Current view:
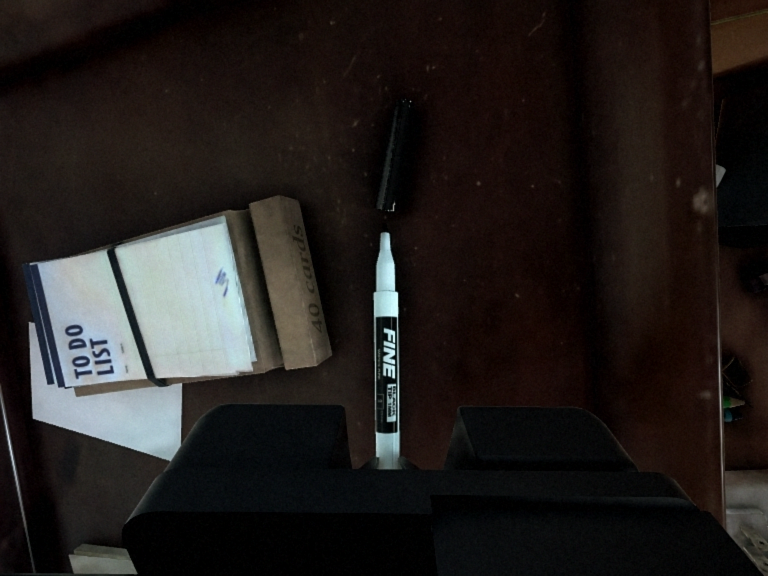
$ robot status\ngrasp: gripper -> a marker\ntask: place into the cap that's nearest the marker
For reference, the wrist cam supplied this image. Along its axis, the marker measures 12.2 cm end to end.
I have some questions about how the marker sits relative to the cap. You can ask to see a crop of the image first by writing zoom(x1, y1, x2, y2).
zoom(330, 170, 430, 270)
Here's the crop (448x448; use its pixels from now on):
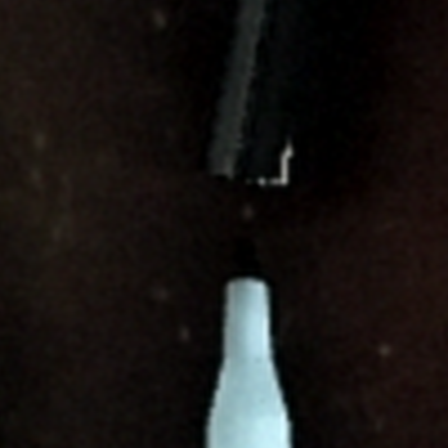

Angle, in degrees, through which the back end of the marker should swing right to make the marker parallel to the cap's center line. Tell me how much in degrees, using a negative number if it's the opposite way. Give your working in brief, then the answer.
Leading end at (246, 236)
20 mm back along its center line: (248, 422)
If it were straight, that would be at (212, 423)
The difference has a component of 34.3 px right
At about 9.53 px/mm, that's 34.3 / 9.53 = 3.6 mm
Its back end leans asin(3.6 / 20) = 10° that way, so its leading end points left
Answer: -10

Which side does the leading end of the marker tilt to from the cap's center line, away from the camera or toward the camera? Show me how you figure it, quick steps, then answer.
If it were straight, the marker would be seen about 90° from end-on
It's seen about 70° from end-on
Its back end leans 90 - 70 = 20° toward the camera, so its leading end points away from the camera
Answer: Away
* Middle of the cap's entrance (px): (251, 184)
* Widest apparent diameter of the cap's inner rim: 89 px
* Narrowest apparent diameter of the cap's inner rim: 4 px
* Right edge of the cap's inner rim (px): (295, 192)
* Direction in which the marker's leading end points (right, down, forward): [-0.01, -0.99, 0.17]
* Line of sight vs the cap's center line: 88°
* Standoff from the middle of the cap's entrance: 5.2 mm
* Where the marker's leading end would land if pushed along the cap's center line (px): (254, 187)
